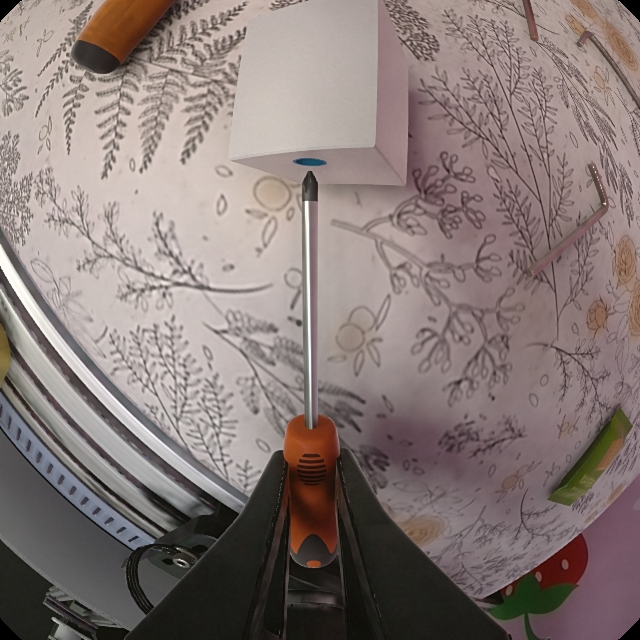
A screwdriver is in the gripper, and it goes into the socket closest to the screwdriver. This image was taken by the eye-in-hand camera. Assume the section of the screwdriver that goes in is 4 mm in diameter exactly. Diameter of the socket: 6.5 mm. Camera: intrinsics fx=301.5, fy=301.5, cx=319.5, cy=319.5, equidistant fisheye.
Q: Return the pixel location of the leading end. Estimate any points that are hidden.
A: (310, 171)

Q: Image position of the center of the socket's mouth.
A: (309, 162)

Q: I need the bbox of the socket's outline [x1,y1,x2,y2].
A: [295, 158, 323, 165]

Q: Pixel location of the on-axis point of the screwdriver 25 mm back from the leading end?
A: (309, 271)

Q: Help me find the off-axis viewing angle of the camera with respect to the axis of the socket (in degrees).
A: 75.7

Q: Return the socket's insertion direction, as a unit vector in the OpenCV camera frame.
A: [0.06, -0.96, -0.27]

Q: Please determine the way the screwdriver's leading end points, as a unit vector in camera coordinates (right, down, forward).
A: [0.01, -0.95, -0.30]

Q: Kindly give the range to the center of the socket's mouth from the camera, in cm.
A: 7.3 cm

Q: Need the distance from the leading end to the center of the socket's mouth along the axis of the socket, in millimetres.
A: 1

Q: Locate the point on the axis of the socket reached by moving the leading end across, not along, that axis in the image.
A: (309, 168)

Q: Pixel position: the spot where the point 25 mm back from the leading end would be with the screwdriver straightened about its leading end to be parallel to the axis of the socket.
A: (304, 271)

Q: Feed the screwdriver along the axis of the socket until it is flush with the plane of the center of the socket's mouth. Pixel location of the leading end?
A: (310, 165)

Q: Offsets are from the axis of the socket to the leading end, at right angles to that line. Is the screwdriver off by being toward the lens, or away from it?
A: Away from the lens, 3 mm.

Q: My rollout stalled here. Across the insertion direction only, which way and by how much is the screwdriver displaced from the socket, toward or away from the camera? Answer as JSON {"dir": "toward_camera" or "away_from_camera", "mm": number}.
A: {"dir": "away_from_camera", "mm": 3}

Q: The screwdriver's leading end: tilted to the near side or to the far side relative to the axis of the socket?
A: Near side

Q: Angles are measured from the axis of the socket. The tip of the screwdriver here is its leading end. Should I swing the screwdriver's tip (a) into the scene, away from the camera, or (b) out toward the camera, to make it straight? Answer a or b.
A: a

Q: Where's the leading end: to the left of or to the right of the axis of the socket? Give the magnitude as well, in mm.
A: 0 mm

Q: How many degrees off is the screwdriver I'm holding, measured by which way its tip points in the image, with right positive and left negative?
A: -3.2°
